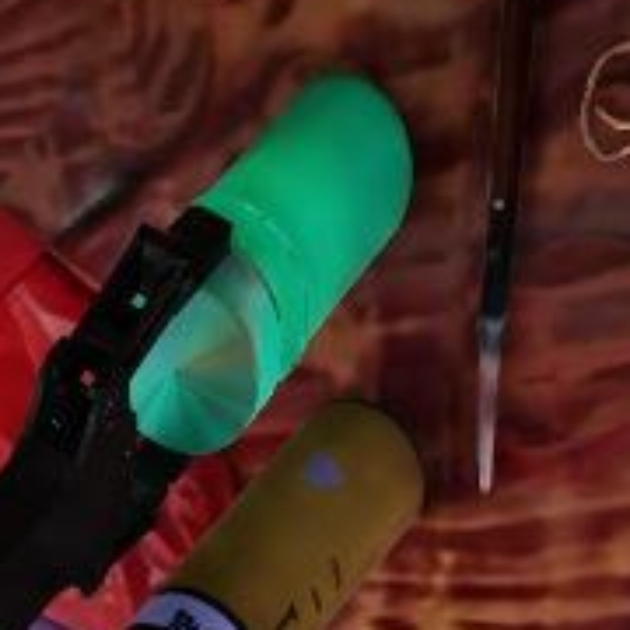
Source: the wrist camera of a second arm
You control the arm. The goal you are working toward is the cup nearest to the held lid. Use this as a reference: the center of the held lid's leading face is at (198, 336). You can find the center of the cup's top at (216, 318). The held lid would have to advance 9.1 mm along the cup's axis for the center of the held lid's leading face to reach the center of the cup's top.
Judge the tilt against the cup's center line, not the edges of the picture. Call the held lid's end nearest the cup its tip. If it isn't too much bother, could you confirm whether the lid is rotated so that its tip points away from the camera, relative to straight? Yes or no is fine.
Yes
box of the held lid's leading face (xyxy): [119, 235, 282, 425]
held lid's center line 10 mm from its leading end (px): (182, 358)
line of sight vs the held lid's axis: 48°
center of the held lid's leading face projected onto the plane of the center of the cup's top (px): (214, 317)
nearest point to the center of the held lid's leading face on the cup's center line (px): (199, 337)
